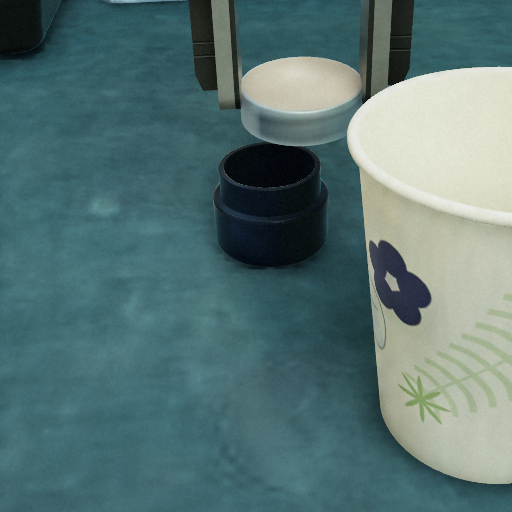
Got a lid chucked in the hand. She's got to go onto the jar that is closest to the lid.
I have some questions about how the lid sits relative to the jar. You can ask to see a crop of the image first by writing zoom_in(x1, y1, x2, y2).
zoom_in(210, 0, 500, 290)
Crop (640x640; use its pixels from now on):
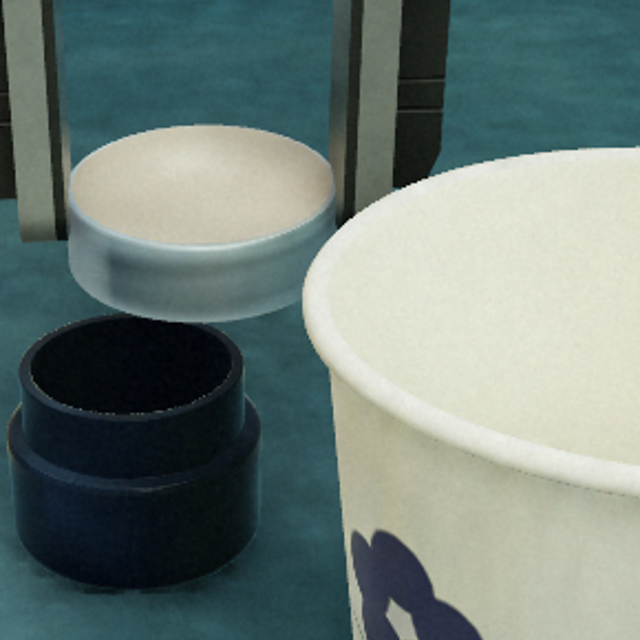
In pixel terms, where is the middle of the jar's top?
[130, 363]
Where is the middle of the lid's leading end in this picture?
[201, 255]
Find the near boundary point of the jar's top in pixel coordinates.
[130, 420]
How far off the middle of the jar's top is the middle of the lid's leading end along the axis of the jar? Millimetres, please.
19.6 mm
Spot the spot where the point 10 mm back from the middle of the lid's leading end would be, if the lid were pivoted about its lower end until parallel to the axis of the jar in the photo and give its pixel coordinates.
[200, 192]
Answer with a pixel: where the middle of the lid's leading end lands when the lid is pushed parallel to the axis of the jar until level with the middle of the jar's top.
[202, 369]
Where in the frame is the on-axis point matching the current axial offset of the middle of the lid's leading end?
[126, 249]
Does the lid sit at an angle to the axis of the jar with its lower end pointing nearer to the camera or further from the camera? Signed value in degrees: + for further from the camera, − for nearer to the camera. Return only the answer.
4
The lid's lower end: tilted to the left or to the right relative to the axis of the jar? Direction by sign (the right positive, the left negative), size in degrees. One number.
0
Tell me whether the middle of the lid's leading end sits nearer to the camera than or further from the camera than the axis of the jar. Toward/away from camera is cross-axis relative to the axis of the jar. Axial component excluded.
Nearer
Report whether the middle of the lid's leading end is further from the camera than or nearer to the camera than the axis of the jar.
Nearer
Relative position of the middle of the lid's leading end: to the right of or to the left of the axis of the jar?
Right
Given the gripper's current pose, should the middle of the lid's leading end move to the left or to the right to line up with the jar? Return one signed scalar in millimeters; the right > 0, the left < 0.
-11.4
